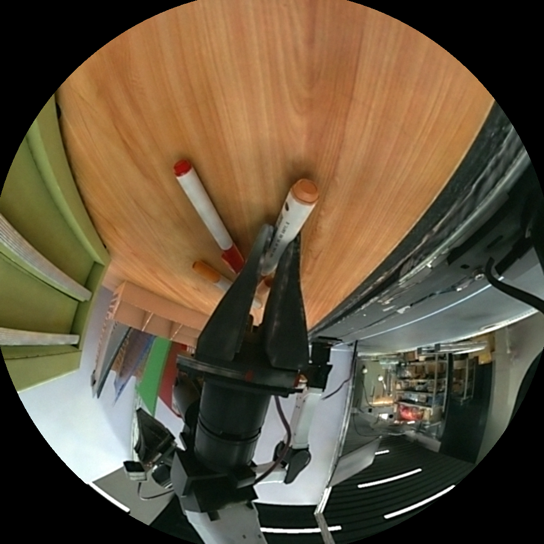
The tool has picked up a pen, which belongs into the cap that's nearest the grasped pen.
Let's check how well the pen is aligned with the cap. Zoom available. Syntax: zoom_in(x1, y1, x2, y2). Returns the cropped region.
zoom_in(220, 240, 320, 340)
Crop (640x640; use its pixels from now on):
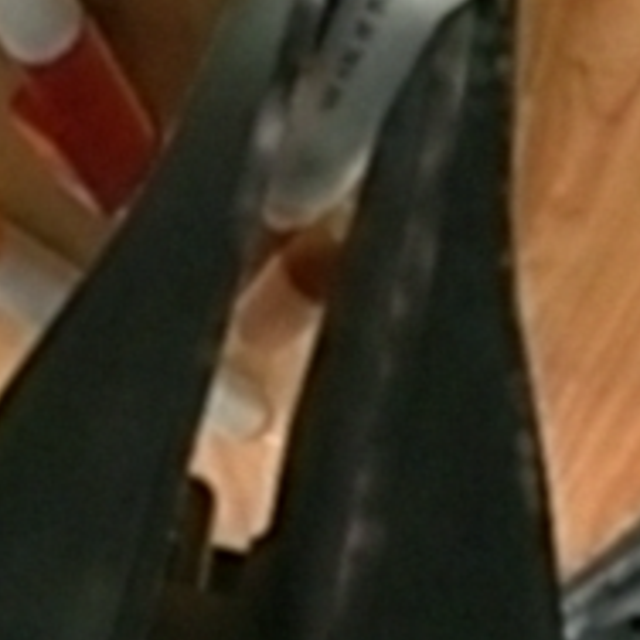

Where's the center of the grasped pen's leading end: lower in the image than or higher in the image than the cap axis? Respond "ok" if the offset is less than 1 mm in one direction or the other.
Higher

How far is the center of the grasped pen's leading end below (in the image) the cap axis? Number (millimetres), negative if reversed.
-2

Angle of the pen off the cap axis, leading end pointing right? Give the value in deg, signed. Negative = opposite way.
6.7

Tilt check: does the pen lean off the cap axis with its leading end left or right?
Right

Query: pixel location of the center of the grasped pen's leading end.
(273,226)

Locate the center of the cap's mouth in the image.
(319,267)

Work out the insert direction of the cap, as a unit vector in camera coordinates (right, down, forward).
[-0.32, 0.36, 0.88]

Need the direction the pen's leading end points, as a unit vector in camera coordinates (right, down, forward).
[-0.20, 0.33, 0.92]

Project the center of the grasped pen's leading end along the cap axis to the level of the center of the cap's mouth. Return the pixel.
(258,245)

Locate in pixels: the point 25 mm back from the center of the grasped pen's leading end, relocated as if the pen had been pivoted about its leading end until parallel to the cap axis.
(328,157)

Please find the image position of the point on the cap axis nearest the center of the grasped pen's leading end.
(336,249)
